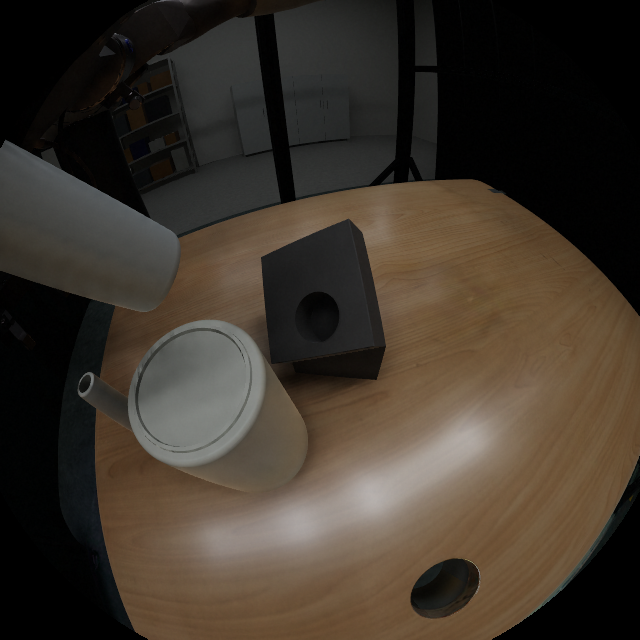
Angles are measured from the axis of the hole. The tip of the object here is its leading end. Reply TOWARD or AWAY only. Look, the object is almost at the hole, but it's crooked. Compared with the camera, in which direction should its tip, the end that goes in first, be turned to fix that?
TOWARD
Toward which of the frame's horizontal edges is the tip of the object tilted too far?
Toward the bottom edge
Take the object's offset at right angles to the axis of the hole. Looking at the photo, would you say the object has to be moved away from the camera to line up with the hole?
Yes
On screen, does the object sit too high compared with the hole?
Yes
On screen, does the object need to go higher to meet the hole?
No
